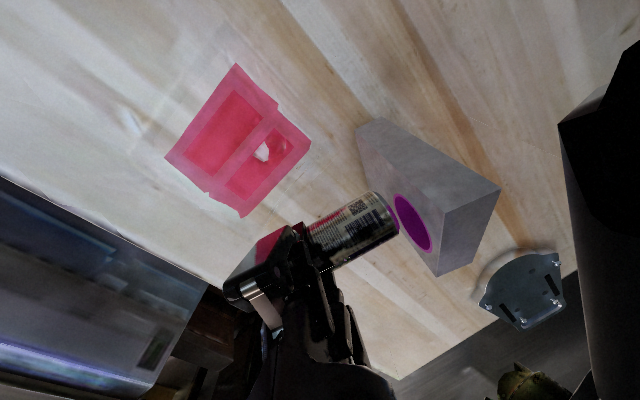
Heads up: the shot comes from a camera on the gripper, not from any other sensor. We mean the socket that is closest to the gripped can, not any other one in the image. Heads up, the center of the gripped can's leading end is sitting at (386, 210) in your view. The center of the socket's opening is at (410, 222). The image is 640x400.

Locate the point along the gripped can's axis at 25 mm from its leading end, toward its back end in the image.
(365, 222)
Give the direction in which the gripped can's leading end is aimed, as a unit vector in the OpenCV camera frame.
[0.86, -0.50, -0.05]
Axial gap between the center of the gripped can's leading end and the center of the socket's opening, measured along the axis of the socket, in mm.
15.1 mm
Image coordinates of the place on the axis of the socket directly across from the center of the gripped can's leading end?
(396, 228)
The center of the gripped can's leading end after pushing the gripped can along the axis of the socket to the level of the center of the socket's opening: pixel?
(400, 204)
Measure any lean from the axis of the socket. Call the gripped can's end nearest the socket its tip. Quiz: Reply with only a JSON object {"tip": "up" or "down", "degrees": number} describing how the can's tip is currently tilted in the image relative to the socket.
{"tip": "up", "degrees": 5.1}
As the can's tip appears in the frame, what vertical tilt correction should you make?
Tip tilted down
